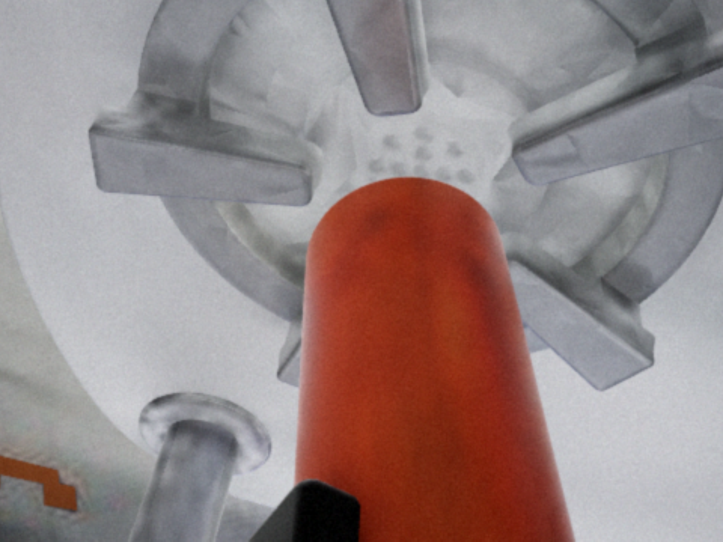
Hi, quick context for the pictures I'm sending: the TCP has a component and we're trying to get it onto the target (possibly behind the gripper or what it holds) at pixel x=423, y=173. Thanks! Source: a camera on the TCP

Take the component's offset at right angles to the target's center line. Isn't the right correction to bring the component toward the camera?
No
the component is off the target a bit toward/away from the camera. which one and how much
toward, 10.0 mm
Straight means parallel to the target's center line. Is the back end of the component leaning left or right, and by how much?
Right, 9°
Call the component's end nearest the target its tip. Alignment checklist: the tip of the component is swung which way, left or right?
left
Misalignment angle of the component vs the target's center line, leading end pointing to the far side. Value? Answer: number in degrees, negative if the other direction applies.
+11
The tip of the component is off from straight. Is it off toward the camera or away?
away
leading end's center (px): (404,260)
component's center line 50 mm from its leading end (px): (428,464)
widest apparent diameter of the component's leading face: 196 px
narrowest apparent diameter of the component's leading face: 162 px
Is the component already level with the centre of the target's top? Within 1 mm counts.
no
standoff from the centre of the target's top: 39.4 mm
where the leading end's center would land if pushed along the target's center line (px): (423,135)
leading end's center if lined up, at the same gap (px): (405,299)
